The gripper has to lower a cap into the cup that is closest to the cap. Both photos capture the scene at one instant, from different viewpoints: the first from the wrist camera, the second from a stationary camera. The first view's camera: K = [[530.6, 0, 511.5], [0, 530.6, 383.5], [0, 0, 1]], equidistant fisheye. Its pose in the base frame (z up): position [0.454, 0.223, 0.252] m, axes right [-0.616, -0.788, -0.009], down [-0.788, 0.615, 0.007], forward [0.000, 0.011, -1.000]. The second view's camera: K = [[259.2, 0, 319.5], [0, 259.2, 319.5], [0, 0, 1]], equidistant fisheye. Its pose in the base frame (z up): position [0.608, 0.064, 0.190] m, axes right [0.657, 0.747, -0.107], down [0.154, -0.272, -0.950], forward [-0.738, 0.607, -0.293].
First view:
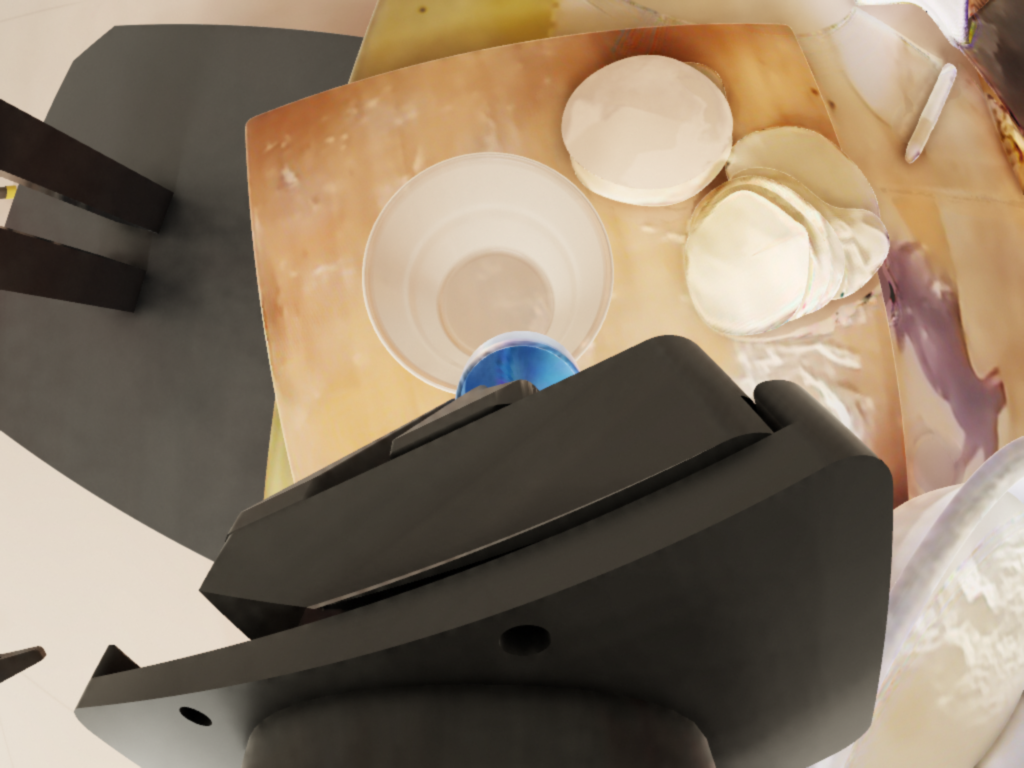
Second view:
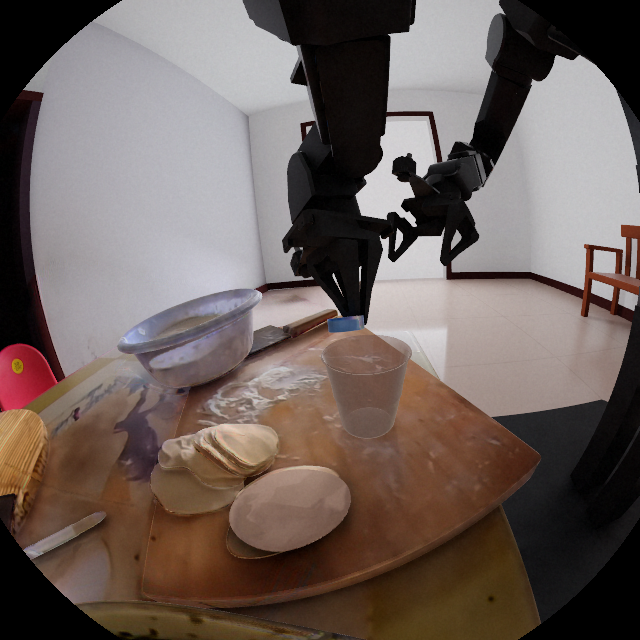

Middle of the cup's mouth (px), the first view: [486, 268]
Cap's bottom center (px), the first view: [521, 390]
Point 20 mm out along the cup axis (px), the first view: [481, 252]
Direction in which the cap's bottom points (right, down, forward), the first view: [0.02, -0.30, 0.95]
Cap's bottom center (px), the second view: [346, 330]
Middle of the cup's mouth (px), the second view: [366, 351]
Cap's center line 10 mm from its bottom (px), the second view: [345, 320]
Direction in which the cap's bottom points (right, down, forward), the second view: [0.11, 0.99, 0.00]
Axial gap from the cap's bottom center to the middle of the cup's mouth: 6.8 mm
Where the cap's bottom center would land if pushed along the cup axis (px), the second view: [347, 337]
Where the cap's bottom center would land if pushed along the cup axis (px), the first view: [521, 390]
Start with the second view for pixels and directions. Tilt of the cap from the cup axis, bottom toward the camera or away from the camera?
Toward
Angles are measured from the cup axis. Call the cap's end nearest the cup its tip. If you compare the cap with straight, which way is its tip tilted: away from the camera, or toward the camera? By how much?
Toward the camera, 17 degrees
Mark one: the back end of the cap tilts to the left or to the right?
left
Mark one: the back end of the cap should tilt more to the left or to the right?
right
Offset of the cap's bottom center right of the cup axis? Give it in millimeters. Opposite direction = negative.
-15.7
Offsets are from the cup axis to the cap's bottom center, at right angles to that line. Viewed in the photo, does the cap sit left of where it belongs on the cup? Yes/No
Yes
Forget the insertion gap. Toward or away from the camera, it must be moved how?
Toward the camera
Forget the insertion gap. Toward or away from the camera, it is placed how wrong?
Too far away from the camera
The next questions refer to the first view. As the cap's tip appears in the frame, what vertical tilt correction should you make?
Tip tilted down
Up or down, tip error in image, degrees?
Up 17°
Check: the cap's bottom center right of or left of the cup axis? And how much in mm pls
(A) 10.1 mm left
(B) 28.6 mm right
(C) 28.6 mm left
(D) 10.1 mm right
D
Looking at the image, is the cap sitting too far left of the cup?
No
